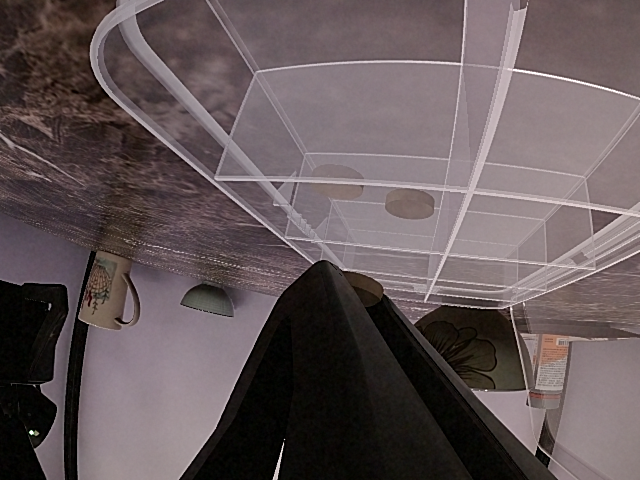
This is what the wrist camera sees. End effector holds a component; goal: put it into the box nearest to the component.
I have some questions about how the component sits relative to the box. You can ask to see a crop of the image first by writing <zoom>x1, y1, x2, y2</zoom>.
<zoom>210, 100, 500, 390</zoom>
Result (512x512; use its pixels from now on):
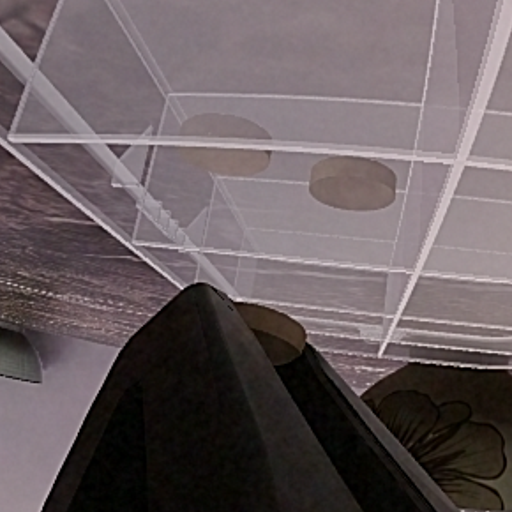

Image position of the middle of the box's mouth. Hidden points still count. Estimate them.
(281, 285)

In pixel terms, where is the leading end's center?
(260, 313)

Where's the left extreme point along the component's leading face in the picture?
(211, 302)

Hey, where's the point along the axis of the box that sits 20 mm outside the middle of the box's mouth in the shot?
(254, 446)

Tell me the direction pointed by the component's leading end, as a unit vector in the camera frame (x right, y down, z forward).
[0.28, -0.85, 0.45]

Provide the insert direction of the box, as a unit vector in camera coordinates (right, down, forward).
[0.18, -0.95, 0.26]

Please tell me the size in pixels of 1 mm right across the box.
8.0

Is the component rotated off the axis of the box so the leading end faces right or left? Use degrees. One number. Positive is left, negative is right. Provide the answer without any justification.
-5.0

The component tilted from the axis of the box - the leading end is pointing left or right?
right

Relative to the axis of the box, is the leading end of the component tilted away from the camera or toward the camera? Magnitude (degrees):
away, 13.0°
